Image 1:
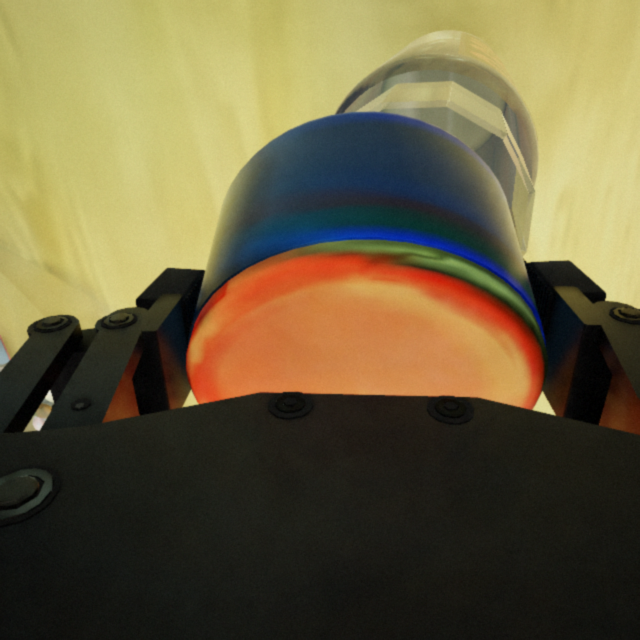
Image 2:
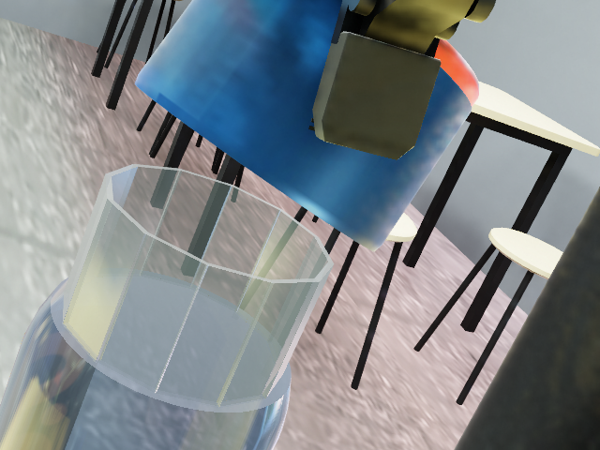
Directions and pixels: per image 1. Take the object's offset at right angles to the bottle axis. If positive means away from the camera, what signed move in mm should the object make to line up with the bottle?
-3 mm
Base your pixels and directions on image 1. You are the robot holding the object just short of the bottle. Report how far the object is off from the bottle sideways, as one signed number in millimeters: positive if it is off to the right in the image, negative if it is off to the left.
-9 mm
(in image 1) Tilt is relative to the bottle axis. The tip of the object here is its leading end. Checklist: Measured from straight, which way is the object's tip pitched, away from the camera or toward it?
The tip is pitched 13° toward the camera.
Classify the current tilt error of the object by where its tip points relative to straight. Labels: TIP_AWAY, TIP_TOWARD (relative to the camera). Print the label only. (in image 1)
TIP_TOWARD
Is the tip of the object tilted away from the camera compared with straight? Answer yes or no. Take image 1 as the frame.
no
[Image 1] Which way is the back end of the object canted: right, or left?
It's canted right.
